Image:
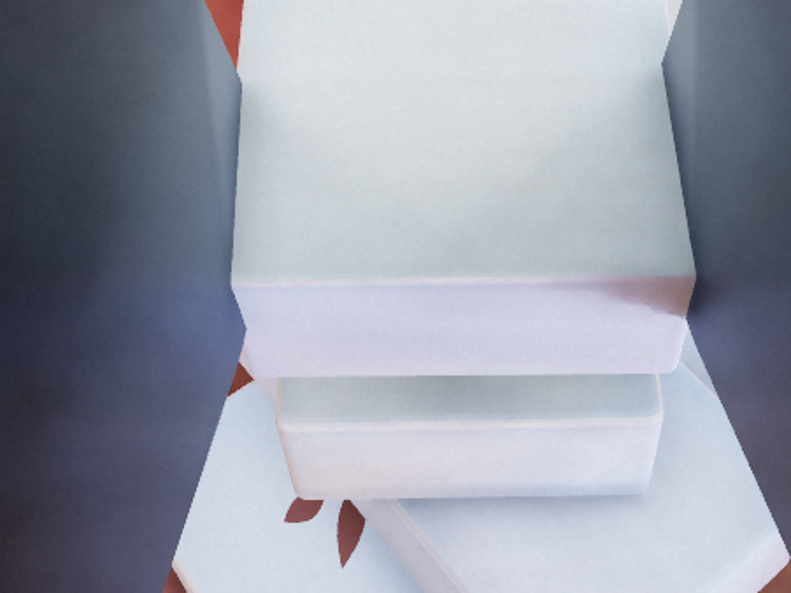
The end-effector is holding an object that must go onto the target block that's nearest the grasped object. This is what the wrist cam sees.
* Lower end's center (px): [458, 186]
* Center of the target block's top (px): [462, 258]
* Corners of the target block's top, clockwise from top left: [288, 121], [624, 108], [669, 421], [272, 432]
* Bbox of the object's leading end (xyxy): [248, 21, 678, 379]
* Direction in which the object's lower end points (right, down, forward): [0.06, 0.59, 0.80]
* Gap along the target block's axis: 16.5 mm
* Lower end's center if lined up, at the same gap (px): [458, 143]
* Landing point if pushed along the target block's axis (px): [462, 299]
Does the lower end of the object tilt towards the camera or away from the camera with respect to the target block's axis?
Away
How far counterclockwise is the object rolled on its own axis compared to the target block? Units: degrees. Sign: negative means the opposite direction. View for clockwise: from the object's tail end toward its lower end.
-1
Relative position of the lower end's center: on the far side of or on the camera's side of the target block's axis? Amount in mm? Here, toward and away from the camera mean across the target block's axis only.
4.0 mm to the camera's side
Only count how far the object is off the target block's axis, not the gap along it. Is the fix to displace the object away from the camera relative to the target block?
Yes
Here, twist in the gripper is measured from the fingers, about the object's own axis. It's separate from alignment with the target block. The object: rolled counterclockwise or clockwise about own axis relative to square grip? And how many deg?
2 degrees clockwise
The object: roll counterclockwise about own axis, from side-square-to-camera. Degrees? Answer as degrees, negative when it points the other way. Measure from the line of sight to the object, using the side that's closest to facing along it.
-1
